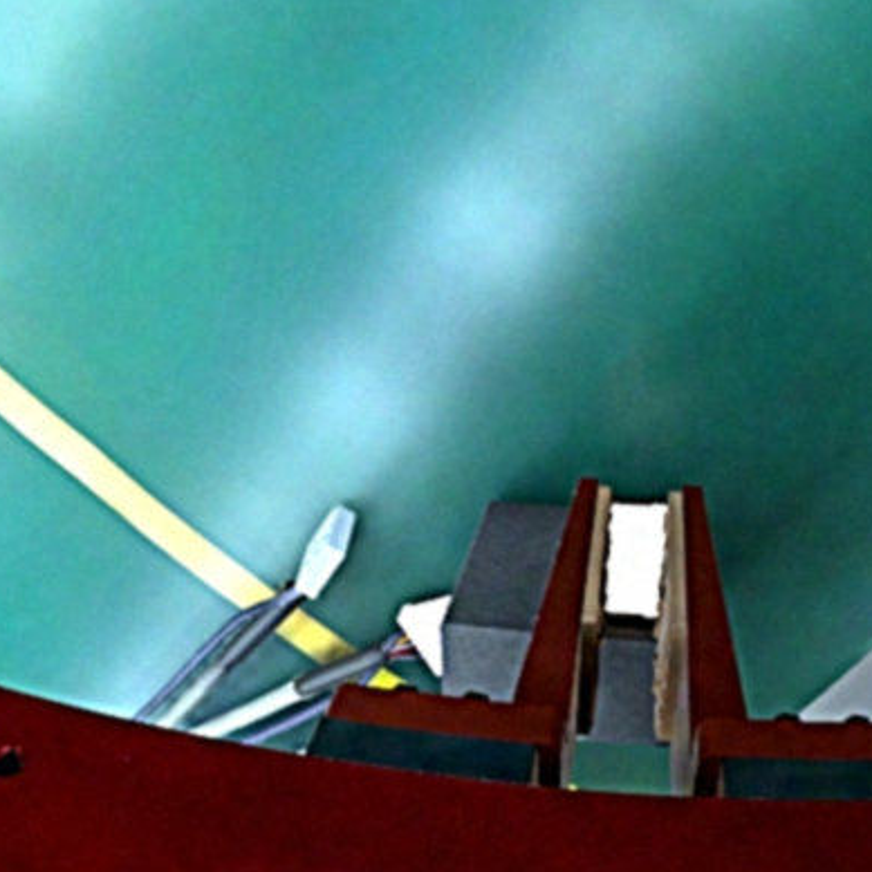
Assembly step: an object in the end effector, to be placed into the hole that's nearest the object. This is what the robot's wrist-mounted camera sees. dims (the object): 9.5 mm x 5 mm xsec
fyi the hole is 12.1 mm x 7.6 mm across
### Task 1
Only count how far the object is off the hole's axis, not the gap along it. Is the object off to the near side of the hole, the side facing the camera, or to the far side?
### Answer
far
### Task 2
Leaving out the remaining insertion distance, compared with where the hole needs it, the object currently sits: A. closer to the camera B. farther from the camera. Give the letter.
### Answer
B
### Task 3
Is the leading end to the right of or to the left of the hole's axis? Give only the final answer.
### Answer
left
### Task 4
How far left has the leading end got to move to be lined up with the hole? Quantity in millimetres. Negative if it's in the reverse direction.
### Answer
-2
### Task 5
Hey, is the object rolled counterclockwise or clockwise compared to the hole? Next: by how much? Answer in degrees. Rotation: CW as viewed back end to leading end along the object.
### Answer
counterclockwise, 1°
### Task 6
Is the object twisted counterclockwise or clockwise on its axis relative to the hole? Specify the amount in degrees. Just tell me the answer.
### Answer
counterclockwise, 1°
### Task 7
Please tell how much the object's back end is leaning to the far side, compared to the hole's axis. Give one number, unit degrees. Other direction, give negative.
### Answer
-4
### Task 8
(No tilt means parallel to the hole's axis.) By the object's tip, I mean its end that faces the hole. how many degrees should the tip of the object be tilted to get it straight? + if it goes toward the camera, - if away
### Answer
+4°
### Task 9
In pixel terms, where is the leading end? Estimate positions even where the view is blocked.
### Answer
(630, 607)
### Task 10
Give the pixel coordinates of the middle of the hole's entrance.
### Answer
(641, 617)
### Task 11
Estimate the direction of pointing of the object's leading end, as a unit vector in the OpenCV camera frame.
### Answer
[-0.07, 0.93, 0.36]
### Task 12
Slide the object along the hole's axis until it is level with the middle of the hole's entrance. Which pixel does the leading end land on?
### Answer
(630, 610)
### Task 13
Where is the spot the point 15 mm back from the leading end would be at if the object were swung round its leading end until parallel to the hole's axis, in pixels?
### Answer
(636, 535)
